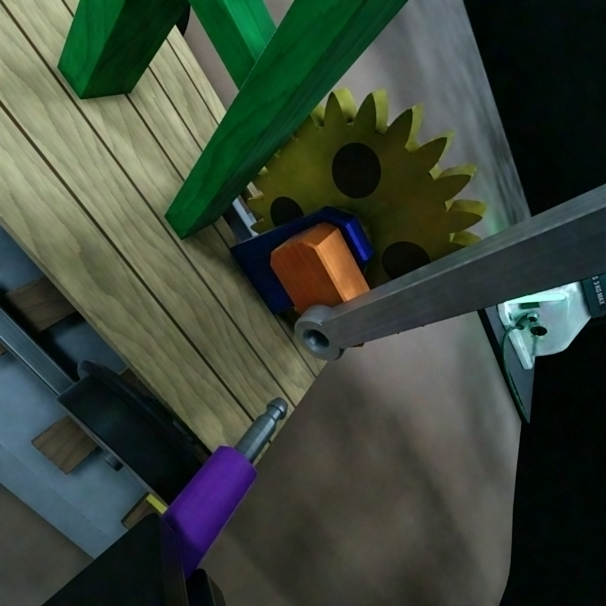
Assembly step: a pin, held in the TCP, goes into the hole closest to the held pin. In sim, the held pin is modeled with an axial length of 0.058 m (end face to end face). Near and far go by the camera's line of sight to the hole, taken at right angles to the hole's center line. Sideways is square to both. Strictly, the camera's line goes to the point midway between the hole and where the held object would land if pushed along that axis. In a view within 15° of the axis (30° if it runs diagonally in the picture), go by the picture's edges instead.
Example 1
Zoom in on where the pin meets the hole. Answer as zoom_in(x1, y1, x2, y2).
zoom_in(140, 260, 400, 520)
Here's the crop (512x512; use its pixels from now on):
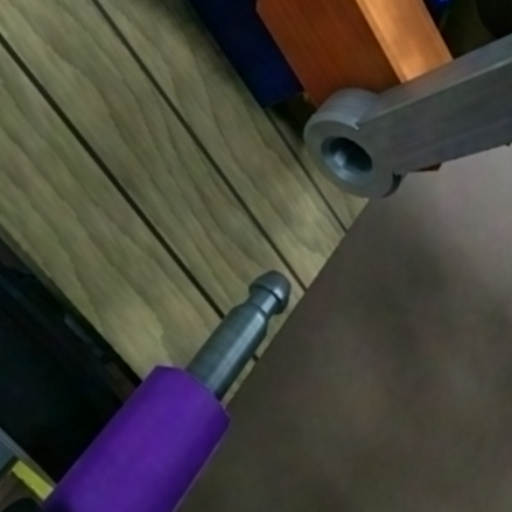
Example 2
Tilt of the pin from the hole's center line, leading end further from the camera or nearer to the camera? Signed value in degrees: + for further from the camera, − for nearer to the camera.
7
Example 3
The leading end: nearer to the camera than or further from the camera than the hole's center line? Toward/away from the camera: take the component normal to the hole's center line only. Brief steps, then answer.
Leading end at (279, 280), hole at (347, 160)
Gap along the axis ≈ 11.0 mm
Pushed straight in, it lands at (320, 226)
Its miss has a component of 68.8 px further from the camera
Scale that way ≈ 3.68 px/mm
Offset = 68.8 / 3.68 = 18.7 mm
So: Further
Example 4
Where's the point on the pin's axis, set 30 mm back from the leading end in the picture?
(132, 479)
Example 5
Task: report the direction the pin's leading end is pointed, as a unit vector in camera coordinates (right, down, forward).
[0.49, -0.49, 0.73]
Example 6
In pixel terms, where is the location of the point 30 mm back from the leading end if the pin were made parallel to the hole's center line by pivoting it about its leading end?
(127, 482)
